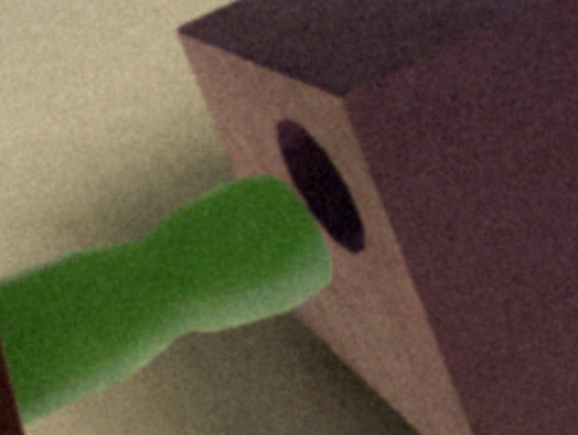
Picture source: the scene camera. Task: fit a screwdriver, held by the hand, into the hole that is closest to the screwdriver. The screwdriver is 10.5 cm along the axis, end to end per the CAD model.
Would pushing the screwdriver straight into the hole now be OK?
No. Move the screwdriver 2 mm up in the image and 11 mm away from the camera. Then slide it straight in.
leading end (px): (301, 226)
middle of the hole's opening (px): (318, 184)
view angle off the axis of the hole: 73 degrees
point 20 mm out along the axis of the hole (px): (104, 277)
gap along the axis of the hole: 6 mm
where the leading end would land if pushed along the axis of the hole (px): (374, 194)
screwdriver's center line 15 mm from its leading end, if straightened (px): (115, 306)
